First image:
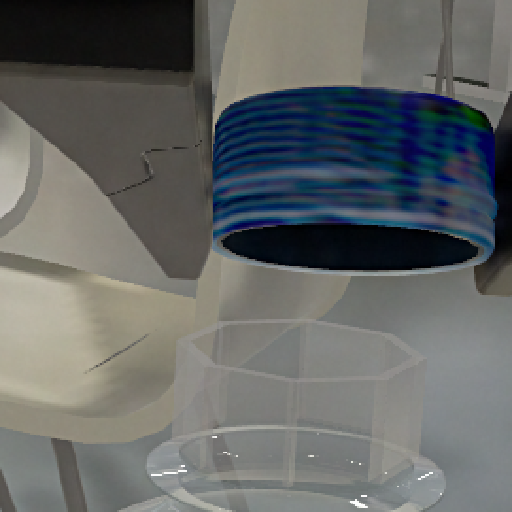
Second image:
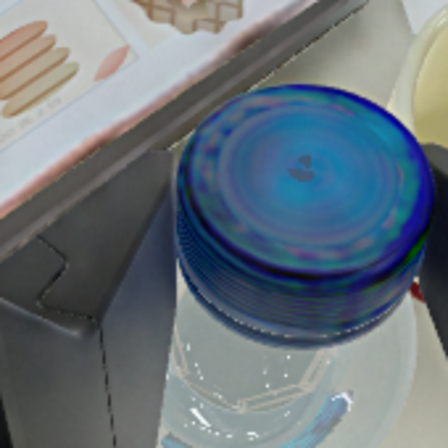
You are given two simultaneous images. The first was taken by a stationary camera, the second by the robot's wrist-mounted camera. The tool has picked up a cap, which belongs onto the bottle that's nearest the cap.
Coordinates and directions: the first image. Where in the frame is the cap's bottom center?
[349, 250]
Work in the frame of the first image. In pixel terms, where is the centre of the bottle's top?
[300, 349]
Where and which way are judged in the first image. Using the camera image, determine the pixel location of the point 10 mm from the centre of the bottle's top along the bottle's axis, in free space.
[306, 261]
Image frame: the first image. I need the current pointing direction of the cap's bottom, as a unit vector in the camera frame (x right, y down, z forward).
[-0.06, 0.99, -0.14]
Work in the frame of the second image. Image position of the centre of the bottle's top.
[253, 316]
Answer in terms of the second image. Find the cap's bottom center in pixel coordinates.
[297, 243]
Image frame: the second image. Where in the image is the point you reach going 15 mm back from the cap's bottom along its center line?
[308, 174]
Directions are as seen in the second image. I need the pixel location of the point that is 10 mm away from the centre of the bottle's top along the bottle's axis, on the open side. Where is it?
[256, 309]
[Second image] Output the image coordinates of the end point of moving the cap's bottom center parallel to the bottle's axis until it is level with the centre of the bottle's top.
[291, 255]
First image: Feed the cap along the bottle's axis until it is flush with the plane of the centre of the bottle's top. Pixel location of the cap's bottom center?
[343, 330]
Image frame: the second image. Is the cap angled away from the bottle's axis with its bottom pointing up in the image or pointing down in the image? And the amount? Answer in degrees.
Down, 23.4°
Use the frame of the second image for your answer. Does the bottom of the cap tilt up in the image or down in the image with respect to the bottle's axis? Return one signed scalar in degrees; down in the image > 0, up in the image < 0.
+23.4
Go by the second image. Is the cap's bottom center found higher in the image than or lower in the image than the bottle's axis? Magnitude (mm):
Higher, 9 mm
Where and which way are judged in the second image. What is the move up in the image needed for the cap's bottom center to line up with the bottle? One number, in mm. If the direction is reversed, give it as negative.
-9
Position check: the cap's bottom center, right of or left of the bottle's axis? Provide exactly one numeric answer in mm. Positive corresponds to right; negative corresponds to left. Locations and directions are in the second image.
+6
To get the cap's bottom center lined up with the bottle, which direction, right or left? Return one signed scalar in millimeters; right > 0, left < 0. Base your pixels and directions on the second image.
-6
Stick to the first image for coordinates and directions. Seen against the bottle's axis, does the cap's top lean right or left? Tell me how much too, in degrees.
Left, 1.4°
